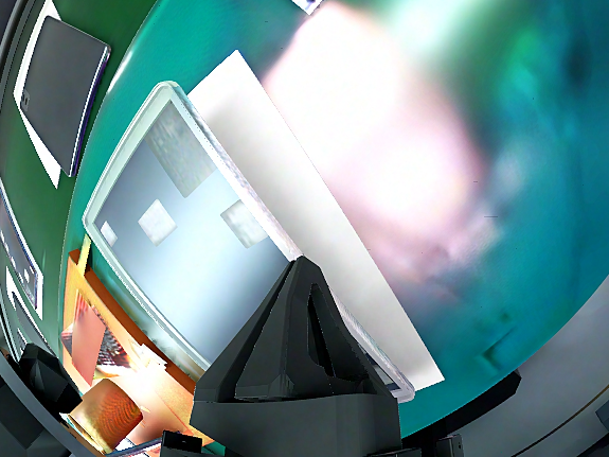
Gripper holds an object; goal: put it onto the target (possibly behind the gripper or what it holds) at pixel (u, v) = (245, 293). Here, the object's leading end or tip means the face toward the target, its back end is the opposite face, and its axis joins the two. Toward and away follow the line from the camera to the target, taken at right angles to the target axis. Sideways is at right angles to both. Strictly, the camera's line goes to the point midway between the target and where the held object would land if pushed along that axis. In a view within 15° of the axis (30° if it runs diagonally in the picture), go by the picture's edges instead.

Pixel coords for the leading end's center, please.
[224, 310]

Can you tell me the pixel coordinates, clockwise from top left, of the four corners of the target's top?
[237, 49], [445, 379], [266, 425], [101, 197]

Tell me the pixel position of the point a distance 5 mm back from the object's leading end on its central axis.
[221, 315]

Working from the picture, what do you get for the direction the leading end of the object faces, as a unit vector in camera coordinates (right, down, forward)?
[0.26, -0.38, 0.89]

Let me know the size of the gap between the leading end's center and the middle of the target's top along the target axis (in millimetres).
28

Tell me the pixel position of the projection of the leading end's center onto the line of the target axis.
[228, 312]

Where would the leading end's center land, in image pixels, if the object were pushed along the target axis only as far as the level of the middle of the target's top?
[242, 292]

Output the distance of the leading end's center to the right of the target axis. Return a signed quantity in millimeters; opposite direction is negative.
-3

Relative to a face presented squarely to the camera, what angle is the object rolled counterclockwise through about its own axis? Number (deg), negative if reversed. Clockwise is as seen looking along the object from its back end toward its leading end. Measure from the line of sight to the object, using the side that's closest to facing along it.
-18.7

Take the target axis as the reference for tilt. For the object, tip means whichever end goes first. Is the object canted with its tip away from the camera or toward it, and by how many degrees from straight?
Tip toward the camera, 10.1°

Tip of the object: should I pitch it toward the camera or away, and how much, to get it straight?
Away, 10.1°

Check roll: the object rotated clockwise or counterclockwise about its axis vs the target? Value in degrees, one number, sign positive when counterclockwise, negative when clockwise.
0.7

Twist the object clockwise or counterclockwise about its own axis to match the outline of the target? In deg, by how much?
0.7° clockwise

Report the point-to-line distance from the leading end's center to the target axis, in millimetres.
3
